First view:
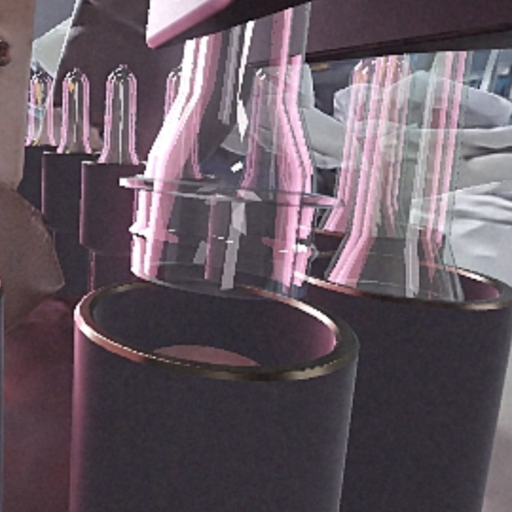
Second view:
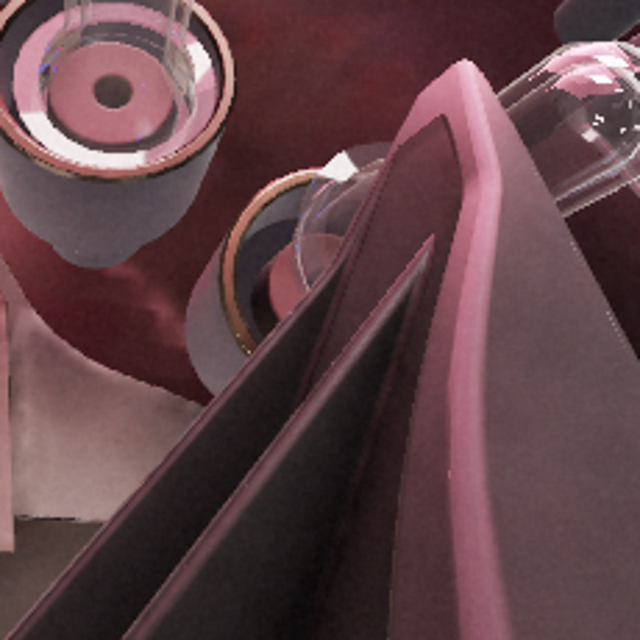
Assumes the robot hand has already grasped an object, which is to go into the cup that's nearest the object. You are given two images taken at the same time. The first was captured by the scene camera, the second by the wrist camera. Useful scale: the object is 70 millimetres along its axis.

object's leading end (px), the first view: (215, 278)
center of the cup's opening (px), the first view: (209, 313)
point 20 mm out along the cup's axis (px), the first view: (219, 175)
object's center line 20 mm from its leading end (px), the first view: (231, 144)
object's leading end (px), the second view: (363, 261)
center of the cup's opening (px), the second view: (339, 275)
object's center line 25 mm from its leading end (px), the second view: (434, 215)
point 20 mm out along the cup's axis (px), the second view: (379, 244)
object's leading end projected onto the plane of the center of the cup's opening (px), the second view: (355, 267)
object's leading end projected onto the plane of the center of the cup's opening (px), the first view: (213, 306)
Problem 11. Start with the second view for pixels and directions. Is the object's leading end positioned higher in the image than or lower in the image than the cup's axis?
higher
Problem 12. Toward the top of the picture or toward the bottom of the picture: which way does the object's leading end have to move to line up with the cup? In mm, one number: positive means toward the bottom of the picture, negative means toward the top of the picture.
2
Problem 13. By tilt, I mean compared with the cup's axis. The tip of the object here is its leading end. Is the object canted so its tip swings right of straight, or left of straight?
Left
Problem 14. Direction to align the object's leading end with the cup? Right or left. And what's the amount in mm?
3 mm left
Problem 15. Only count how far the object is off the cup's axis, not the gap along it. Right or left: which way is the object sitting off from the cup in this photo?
right
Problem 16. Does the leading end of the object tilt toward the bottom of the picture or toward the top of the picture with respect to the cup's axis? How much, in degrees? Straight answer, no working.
1° down
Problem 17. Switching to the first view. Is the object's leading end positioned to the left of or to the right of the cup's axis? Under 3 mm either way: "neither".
neither
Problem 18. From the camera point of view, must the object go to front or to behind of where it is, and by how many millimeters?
To front, 3 mm
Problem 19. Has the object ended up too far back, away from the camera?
Yes
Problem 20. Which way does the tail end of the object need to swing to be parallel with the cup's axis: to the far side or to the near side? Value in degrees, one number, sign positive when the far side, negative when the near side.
-5
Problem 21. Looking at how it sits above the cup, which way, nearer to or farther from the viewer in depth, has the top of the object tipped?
Away from the viewer
